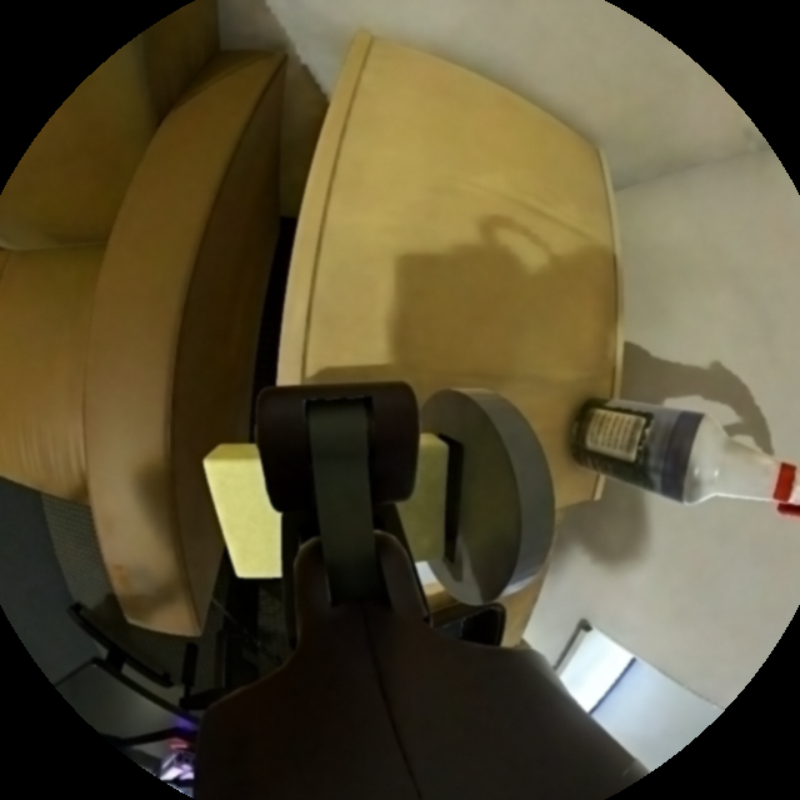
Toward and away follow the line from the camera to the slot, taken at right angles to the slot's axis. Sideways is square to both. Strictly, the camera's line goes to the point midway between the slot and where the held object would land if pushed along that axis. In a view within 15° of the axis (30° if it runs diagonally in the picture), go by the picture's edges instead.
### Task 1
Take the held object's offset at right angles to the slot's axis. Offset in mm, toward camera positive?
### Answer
2.8 mm
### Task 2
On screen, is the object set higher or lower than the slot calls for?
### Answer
higher
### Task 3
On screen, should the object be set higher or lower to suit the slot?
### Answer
lower
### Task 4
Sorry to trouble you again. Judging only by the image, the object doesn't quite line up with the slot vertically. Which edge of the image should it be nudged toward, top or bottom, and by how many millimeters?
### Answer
Bottom, 2.1 mm
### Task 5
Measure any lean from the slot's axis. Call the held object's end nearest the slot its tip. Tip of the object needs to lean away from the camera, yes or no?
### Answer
Yes
